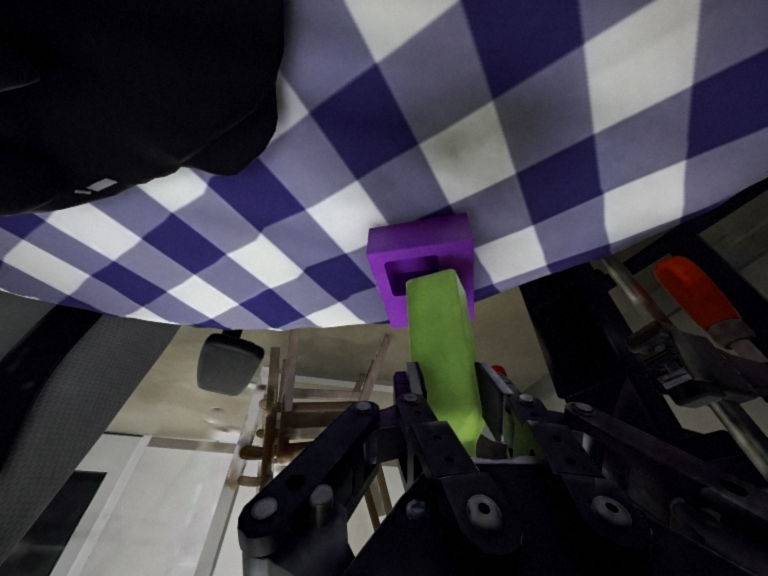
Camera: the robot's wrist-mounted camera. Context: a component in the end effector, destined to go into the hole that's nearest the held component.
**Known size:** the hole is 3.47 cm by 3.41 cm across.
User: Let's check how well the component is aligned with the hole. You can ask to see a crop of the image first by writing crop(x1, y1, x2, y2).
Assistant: crop(260, 130, 560, 430)
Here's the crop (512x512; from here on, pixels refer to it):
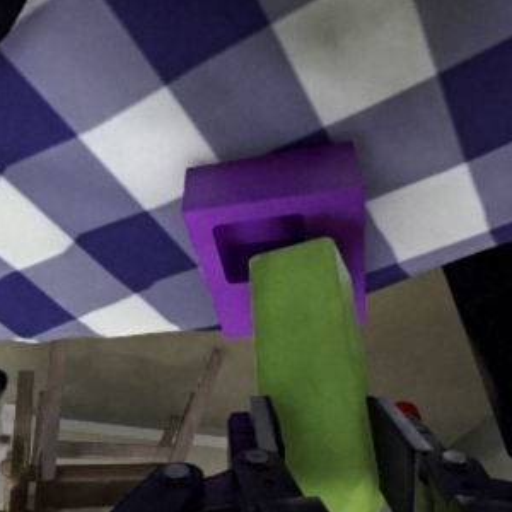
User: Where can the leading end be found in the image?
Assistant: (300, 264)
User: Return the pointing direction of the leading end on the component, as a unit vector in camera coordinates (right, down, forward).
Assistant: [-0.02, -0.85, 0.52]
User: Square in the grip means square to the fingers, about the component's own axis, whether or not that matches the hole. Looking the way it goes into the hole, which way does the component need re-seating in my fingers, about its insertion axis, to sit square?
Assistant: Clockwise
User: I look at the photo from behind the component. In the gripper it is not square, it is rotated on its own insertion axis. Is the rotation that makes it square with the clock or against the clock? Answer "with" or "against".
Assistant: with
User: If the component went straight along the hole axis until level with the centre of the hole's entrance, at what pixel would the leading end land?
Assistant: (298, 251)
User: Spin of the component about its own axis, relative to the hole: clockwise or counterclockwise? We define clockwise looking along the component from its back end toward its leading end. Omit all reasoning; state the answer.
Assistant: Counterclockwise
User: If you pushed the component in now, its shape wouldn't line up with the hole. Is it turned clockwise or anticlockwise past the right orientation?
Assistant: It's turned anticlockwise past it.
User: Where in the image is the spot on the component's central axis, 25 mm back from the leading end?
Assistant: (307, 323)
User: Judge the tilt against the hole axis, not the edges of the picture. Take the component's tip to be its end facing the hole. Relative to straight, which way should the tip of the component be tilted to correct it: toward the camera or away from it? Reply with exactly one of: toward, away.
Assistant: away
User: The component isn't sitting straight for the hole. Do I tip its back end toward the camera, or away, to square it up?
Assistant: Toward
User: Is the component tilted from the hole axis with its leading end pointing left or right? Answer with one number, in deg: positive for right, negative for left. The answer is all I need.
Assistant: -1
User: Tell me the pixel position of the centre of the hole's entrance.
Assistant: (262, 251)
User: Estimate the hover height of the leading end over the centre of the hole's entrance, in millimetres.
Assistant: 6.7
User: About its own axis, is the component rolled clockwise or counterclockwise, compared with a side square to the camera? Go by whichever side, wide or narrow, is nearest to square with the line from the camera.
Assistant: Counterclockwise
